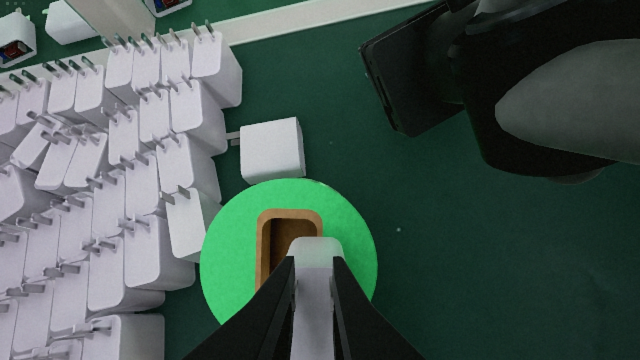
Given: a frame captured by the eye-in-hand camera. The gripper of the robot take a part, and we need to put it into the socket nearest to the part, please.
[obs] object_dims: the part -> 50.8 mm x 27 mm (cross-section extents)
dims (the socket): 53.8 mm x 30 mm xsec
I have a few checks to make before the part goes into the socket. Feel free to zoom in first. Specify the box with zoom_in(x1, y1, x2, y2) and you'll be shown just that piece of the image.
zoom_in(190, 120, 430, 360)
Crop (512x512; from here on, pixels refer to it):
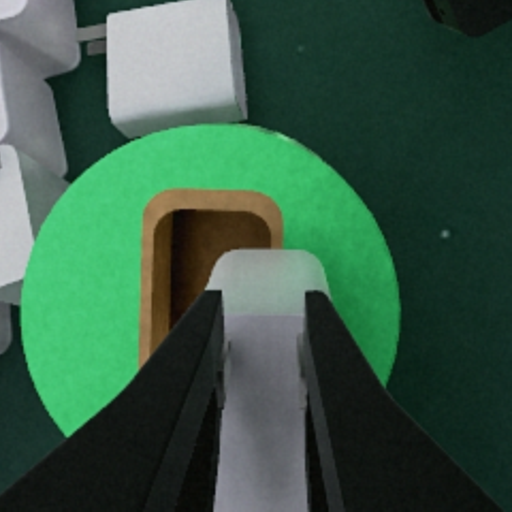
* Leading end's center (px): [268, 352]
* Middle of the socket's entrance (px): [210, 315]
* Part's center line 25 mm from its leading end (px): [266, 396]
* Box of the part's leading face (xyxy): [212, 248, 324, 455]
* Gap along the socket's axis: 8.7 mm

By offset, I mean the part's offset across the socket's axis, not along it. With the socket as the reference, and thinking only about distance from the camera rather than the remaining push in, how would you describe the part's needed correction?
Closer to the camera

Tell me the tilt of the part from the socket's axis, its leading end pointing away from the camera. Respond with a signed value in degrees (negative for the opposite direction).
-1.6

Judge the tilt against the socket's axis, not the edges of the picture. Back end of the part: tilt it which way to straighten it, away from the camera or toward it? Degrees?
Toward the camera, 1.6°
